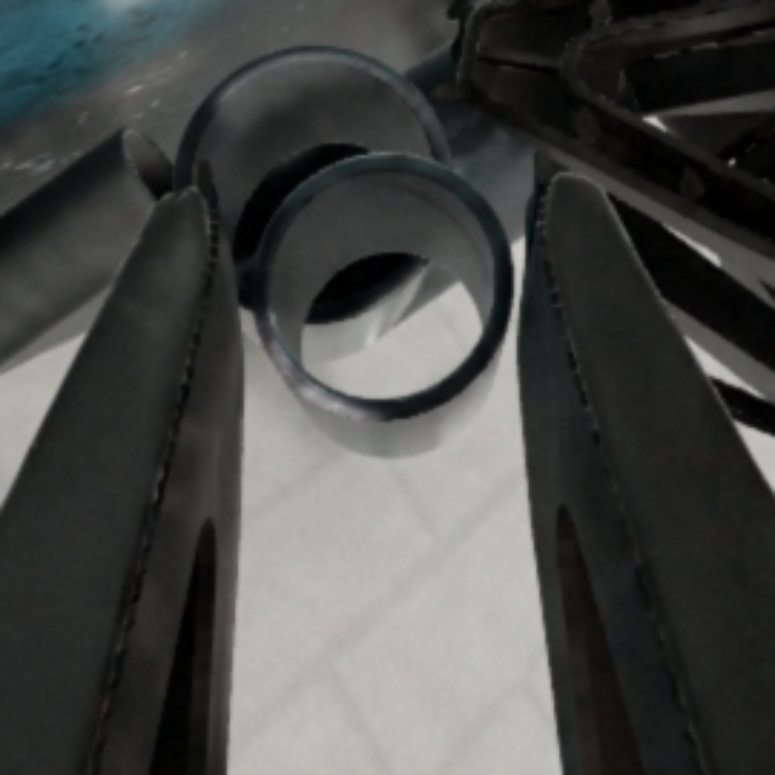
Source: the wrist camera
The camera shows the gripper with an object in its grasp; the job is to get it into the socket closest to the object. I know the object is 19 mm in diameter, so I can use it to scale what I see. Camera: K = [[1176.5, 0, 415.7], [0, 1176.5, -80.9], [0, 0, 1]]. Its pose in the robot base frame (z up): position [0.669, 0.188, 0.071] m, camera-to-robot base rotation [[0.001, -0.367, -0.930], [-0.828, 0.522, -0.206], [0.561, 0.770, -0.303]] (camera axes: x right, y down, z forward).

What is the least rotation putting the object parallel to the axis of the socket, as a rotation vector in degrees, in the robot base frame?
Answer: [-1, -7, -1]

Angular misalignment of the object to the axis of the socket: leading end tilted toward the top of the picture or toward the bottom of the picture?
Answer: Down

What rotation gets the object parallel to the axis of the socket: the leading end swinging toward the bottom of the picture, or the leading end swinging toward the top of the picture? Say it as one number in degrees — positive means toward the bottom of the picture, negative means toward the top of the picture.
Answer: -6

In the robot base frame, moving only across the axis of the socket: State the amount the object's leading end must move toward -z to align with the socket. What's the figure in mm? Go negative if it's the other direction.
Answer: +17.6

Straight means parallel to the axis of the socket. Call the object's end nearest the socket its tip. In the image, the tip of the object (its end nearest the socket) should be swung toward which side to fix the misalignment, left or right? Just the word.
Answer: left

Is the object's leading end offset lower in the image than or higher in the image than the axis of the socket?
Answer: Lower

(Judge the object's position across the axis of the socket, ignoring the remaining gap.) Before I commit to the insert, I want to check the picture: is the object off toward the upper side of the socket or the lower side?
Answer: It's off toward the lower side in the picture.

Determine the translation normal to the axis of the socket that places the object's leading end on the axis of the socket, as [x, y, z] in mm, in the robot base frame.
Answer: [-0.4, -2.7, -17.6]
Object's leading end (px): (392, 344)
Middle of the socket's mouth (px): (313, 177)
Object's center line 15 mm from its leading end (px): (386, 306)
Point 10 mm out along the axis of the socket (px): (312, 152)
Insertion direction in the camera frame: [-0.07, 0.42, 0.91]
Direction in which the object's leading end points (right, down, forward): [0.01, 0.51, 0.86]
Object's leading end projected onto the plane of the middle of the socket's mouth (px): (389, 349)
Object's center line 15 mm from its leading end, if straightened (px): (401, 326)
